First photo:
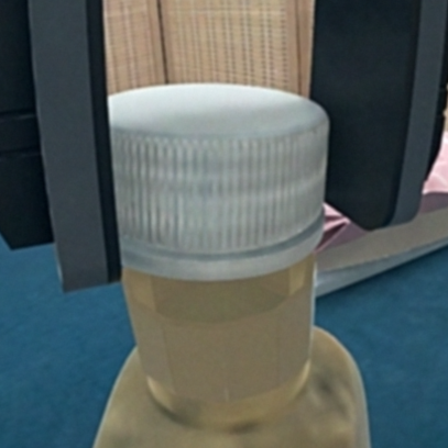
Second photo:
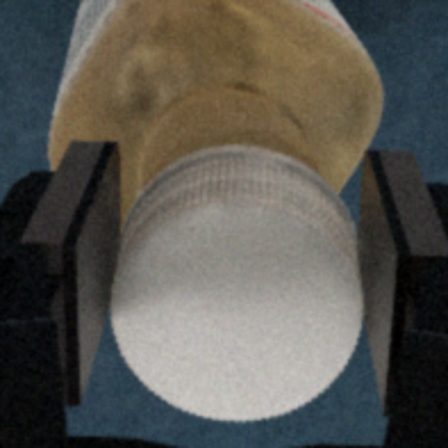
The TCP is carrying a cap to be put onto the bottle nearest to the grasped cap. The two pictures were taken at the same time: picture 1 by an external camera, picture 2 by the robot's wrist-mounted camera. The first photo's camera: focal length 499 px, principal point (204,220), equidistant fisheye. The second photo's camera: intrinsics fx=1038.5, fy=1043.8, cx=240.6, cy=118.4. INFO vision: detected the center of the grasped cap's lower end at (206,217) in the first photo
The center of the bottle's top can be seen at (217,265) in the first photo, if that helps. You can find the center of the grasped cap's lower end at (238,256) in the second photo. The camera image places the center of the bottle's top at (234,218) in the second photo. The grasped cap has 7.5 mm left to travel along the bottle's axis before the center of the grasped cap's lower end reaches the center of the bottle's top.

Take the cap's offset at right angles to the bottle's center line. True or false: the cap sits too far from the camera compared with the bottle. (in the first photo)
True
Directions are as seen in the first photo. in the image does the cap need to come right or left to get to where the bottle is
right
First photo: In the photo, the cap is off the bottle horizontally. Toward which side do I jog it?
The right side
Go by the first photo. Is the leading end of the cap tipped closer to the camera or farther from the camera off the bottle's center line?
closer
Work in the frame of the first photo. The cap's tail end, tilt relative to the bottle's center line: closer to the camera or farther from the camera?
farther
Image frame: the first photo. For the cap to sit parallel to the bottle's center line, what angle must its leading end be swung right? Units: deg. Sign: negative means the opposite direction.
6
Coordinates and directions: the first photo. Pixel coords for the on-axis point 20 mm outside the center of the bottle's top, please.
(206,150)
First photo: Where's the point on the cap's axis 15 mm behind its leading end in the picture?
(206,127)
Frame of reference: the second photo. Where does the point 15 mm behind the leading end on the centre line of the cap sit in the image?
(236,303)
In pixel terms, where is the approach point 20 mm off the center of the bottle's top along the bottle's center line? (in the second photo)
(246,276)
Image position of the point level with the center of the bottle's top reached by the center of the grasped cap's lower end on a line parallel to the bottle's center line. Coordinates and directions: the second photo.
(234,236)
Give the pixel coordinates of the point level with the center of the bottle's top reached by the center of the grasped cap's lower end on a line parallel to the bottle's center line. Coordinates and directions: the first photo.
(210,256)
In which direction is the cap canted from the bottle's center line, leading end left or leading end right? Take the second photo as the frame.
right
